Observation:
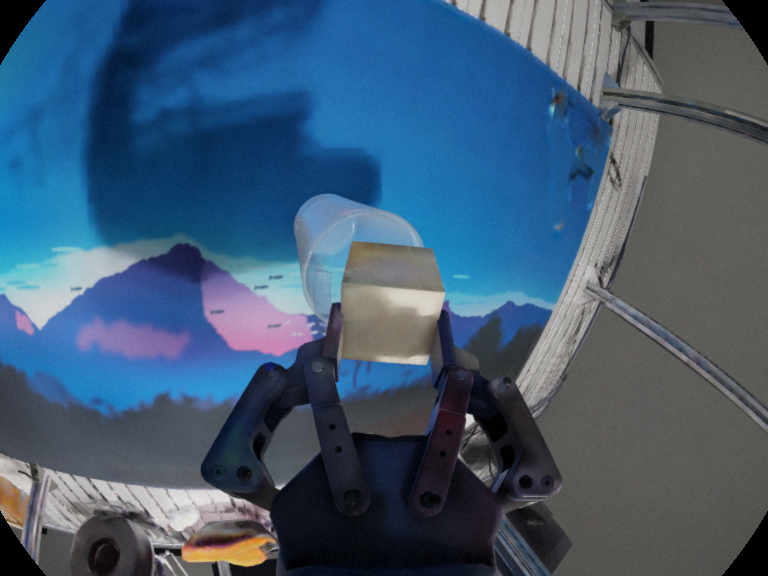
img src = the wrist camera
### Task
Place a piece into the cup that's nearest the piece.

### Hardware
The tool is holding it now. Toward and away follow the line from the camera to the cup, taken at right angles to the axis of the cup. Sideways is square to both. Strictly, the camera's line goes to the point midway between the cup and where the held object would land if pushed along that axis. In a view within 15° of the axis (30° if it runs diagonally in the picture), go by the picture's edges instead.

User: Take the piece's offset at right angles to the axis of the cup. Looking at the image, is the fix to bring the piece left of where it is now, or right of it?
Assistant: The fix is to bring it left.
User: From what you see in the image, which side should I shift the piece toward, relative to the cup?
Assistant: The left
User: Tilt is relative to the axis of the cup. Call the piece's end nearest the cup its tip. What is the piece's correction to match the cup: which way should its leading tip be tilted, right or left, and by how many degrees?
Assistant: Left, 21 degrees
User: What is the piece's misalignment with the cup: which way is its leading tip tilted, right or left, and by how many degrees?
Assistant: Right, 21 degrees
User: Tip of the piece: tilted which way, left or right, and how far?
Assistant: 21° to the right
